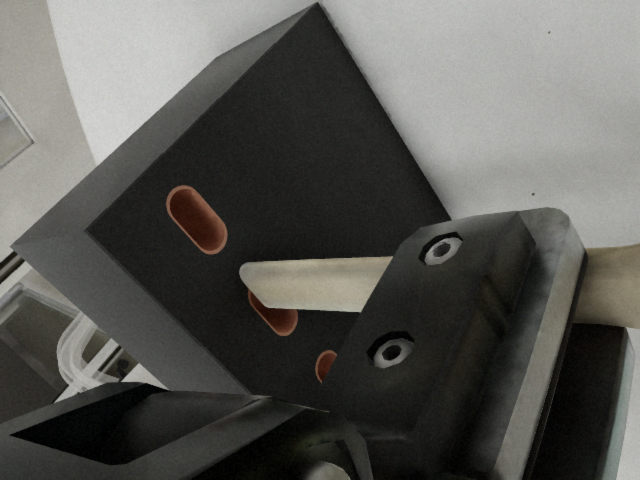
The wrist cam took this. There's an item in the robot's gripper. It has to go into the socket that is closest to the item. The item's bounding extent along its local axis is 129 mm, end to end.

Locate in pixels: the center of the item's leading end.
(256, 285)

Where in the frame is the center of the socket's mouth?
(273, 305)

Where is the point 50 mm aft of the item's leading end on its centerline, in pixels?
(437, 287)

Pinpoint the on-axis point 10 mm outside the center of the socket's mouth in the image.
(301, 306)

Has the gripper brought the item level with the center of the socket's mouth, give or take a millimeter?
Yes

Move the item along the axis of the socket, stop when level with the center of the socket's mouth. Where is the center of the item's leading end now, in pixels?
(256, 285)

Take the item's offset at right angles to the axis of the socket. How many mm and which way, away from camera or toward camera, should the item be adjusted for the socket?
5.2 mm away from the camera.

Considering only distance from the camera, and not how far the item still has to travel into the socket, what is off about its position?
It is too close to the camera

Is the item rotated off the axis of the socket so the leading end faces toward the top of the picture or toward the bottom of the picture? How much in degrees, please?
Up, 1°

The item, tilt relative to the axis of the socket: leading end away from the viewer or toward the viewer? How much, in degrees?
0°
